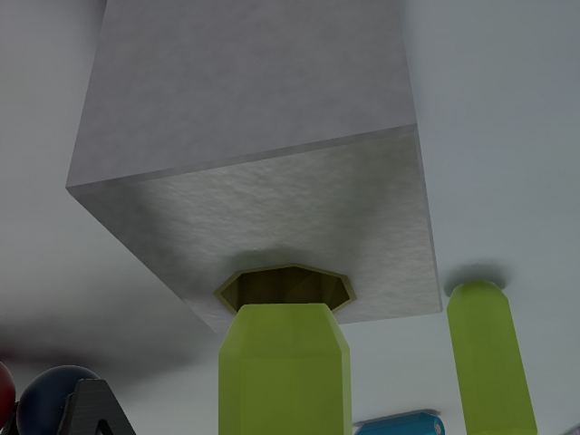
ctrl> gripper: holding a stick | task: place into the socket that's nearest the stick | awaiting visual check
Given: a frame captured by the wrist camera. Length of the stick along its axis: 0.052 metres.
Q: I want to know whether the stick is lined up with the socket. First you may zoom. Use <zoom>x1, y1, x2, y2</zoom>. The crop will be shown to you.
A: <zoom>110, 95, 450, 435</zoom>
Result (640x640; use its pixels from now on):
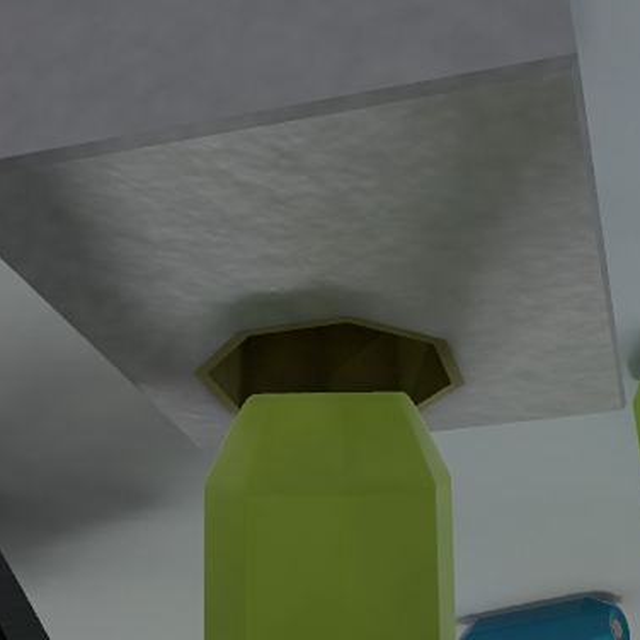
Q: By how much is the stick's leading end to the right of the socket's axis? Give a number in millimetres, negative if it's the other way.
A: -0.2
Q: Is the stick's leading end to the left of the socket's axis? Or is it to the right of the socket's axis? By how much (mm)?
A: Left, 0.2 mm
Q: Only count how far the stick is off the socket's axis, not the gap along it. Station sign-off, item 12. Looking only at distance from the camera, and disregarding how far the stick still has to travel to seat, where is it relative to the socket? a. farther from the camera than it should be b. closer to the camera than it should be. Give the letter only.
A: b
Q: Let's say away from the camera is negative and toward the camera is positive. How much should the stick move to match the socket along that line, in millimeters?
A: -6.5 mm
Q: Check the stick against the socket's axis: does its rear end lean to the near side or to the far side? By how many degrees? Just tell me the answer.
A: Far side, 24°
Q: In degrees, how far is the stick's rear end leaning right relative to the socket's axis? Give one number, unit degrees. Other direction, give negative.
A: 0
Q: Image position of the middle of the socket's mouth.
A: (331, 378)
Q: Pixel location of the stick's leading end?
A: (328, 393)
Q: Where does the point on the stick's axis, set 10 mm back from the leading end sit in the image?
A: (330, 519)
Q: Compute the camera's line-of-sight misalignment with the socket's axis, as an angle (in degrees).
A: 66°
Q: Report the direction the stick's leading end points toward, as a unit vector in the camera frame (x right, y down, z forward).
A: [-0.01, -0.99, 0.15]
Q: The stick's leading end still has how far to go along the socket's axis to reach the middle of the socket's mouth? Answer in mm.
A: 4.2 mm
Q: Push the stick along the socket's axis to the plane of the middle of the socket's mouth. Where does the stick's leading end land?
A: (327, 345)
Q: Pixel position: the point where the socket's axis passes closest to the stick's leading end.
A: (331, 423)
